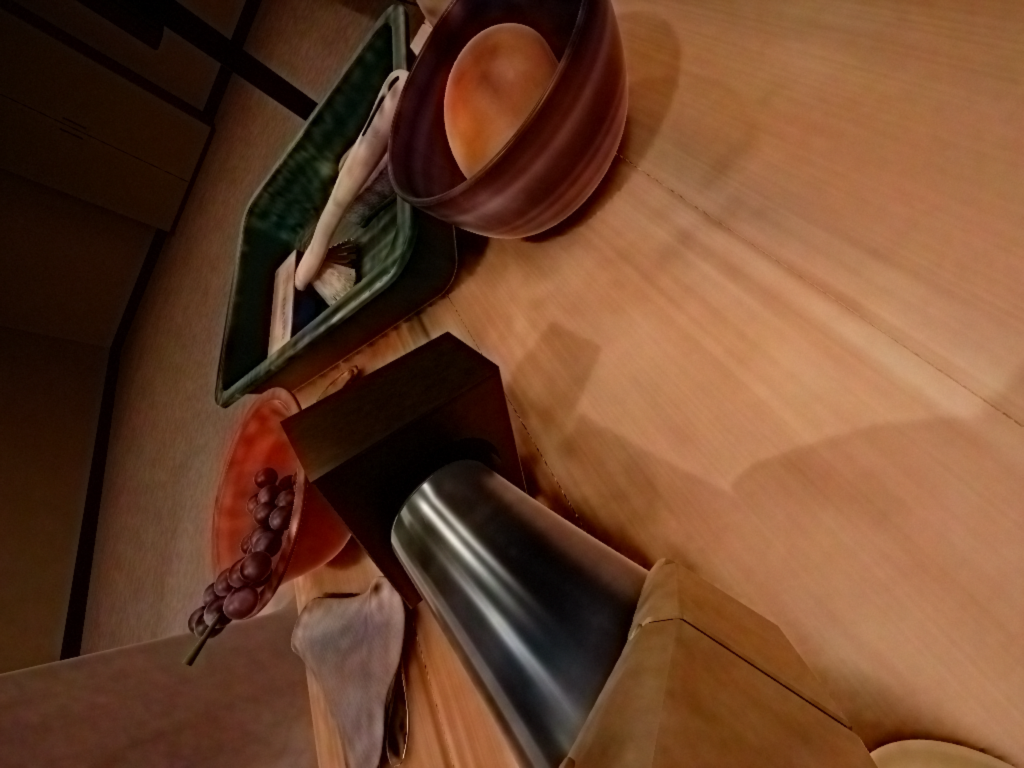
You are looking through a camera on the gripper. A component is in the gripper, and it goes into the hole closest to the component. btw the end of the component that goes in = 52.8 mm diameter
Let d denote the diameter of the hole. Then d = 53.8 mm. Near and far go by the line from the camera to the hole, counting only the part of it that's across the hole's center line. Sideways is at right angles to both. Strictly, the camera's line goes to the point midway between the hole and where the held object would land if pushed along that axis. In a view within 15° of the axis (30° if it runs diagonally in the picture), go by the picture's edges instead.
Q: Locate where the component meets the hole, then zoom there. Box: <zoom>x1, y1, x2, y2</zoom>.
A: <zoom>250, 408, 610, 768</zoom>
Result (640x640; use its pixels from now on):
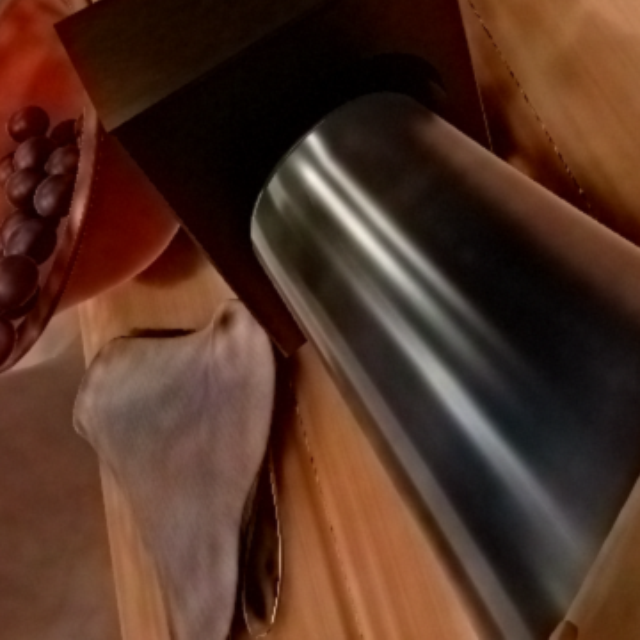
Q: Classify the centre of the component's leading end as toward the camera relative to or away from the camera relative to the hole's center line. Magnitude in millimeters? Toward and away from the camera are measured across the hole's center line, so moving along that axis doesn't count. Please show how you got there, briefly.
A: Leading end at [338, 173], hole at [359, 146]
Gap along the axis ≈ 7.1 mm
Pushed straight in, it lands at [323, 154]
Its miss has a component of 17.6 px toward the camera
Scale that way ≈ 2.53 px/mm
Offset = 17.6 / 2.53 = 7.0 mm
Answer: 7.0 mm toward
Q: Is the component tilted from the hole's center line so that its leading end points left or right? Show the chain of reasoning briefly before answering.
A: Leading end at [338, 173]
50 mm back along its center line: [492, 336]
If it were straight, that would be at [473, 342]
The difference has a component of 18.7 px right
At about 5.55 px/mm, that's 18.7 / 5.55 = 3.4 mm
Its back end leans asin(3.4 / 50) = 4° that way, so its leading end points left
Answer: Left
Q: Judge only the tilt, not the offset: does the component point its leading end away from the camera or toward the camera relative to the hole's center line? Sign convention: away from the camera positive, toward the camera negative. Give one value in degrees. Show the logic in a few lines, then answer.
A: Leading end at [338, 173]
50 mm back along its center line: [492, 336]
If it were straight, that would be at [473, 342]
The difference has a component of 11.1 px away from the camera
At about 2.04 px/mm, that's 11.1 / 2.04 = 5.4 mm
Its back end leans asin(5.4 / 50) = 6° that way, so its leading end points toward the camera
Answer: -6
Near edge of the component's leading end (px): [300, 129]
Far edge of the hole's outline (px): [396, 193]
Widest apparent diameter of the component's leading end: 214 px
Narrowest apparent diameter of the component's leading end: 104 px
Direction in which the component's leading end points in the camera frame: [-0.69, -0.47, 0.55]
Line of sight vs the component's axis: 60°
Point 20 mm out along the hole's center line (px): [405, 199]
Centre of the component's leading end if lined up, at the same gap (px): [375, 164]
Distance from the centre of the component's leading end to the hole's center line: 10.4 mm
